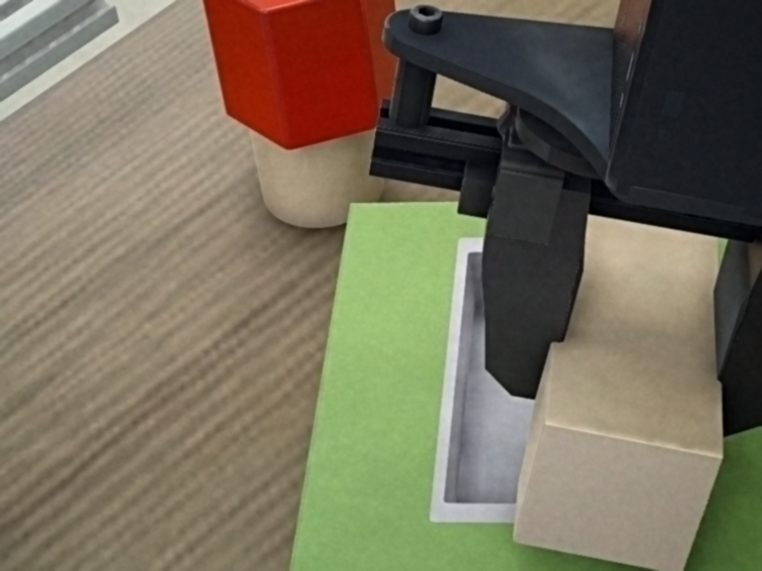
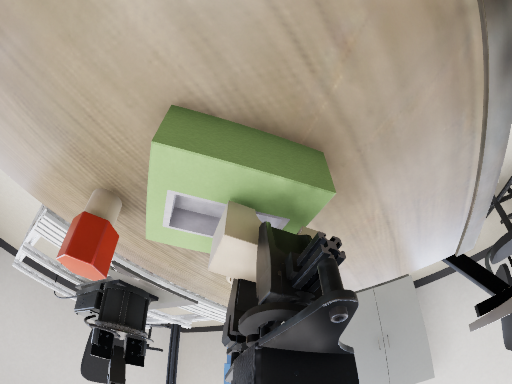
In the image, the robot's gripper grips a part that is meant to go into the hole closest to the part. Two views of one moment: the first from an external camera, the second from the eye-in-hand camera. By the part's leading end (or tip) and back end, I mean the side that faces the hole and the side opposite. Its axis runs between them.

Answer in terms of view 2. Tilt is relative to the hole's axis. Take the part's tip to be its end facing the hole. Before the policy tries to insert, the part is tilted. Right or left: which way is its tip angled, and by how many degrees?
Right, 2 degrees

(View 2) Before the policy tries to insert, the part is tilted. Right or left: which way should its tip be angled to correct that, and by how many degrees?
Left, 2 degrees

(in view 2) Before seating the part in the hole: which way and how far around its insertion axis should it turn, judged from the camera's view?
counterclockwise 2°

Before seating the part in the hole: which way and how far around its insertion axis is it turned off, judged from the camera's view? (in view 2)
clockwise 2°

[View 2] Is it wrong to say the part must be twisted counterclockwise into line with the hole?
No

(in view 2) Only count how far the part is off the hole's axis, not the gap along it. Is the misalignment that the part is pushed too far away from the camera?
No

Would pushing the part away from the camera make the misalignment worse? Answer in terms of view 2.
No

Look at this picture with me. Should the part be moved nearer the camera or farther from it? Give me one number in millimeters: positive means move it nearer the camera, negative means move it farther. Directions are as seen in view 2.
-3.1 mm

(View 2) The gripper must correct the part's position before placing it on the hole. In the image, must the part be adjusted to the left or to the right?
To the left

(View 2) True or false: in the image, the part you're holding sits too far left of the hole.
False

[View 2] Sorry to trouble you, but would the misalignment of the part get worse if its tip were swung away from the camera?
Yes
